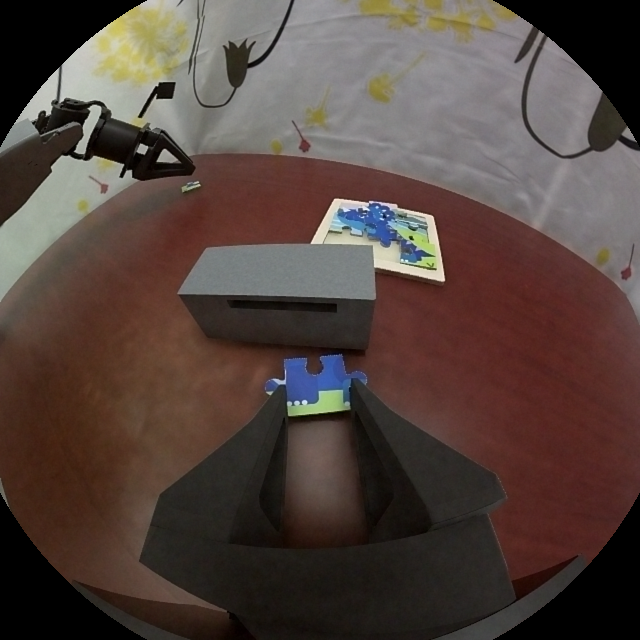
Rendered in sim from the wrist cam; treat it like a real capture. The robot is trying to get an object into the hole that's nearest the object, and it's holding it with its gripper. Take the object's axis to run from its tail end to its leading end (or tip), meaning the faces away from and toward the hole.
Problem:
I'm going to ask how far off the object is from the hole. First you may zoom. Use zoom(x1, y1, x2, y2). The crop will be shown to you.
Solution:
zoom(180, 260, 420, 500)
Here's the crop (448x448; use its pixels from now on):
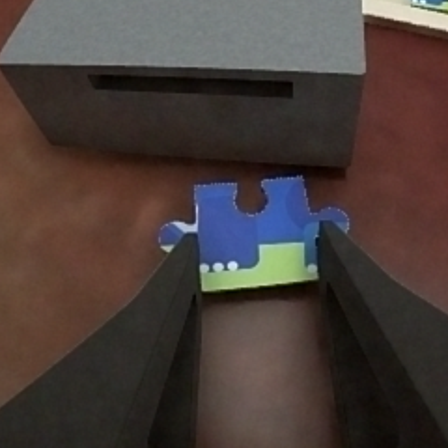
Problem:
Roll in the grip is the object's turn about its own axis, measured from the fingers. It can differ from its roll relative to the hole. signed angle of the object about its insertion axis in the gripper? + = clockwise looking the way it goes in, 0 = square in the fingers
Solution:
+2°
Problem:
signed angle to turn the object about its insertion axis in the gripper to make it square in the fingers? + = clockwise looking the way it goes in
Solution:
-2°
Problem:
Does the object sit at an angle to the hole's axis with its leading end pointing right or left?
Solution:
Left
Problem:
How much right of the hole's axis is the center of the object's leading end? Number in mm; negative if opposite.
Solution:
+21.2
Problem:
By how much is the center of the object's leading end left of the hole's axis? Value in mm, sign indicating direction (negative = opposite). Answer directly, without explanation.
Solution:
-21.2
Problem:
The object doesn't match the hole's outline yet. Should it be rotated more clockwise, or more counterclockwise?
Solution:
It should be rotated more counterclockwise.
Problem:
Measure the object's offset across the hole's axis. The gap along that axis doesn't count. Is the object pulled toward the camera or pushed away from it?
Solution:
pushed
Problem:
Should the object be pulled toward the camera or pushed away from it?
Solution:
pulled
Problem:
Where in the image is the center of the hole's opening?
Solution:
(185, 85)
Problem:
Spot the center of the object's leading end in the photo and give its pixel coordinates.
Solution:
(248, 183)
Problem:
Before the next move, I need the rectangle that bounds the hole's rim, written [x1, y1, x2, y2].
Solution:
[86, 74, 293, 98]
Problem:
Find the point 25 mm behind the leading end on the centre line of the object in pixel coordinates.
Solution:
(260, 270)
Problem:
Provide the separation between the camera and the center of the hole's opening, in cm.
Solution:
11.6 cm
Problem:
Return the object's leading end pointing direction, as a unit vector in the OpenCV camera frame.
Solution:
[-0.13, -0.79, 0.60]
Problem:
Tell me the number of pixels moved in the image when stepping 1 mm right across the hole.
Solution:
4.0
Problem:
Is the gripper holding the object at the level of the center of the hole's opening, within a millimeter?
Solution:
No
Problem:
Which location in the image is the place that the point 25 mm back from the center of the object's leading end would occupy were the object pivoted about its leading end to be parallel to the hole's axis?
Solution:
(235, 270)
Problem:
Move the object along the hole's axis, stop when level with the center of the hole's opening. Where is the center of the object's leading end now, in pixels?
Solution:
(253, 148)
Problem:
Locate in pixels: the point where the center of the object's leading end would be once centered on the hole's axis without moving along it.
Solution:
(174, 122)
